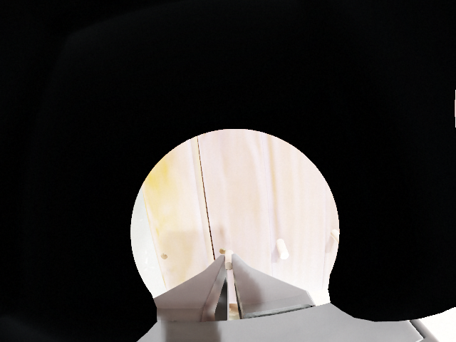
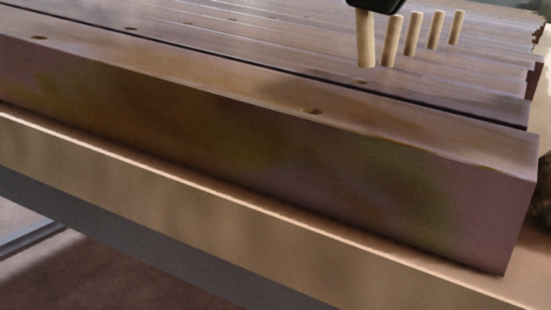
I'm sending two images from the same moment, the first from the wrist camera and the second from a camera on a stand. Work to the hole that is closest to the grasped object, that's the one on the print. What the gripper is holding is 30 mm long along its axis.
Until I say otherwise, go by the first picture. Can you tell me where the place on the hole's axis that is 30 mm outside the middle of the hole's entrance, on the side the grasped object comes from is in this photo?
[218, 274]

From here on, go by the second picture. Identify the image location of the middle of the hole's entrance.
[358, 81]

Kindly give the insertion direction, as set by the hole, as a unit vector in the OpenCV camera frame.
[-0.13, 0.92, 0.36]

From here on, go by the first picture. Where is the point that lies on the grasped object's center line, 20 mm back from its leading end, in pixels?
[228, 261]

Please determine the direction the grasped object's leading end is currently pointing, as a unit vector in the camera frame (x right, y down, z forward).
[0.02, 0.14, 0.99]

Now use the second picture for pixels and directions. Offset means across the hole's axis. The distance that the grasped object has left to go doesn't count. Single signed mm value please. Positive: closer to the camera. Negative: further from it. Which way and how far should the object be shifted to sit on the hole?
4.5

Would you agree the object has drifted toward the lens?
No

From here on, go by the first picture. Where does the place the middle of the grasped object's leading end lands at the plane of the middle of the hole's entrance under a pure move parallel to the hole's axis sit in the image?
[229, 250]

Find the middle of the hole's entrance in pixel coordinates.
[222, 250]

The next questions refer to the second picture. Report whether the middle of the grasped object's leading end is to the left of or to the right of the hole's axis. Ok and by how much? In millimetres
right, 1.5 mm

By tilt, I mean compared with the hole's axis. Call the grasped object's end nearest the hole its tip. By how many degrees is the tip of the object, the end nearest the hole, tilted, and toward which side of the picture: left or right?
13.5° to the right

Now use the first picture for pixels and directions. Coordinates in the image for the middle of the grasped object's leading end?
[229, 253]

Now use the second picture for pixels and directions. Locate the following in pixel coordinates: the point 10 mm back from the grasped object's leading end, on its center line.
[365, 36]

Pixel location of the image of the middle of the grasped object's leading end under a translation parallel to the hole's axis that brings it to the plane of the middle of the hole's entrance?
[364, 79]

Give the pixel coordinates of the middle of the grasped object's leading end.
[366, 67]

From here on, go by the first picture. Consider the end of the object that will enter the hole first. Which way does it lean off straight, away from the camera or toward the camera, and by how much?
Away from the camera, 16.0°

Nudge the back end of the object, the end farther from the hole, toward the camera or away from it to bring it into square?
Away from it
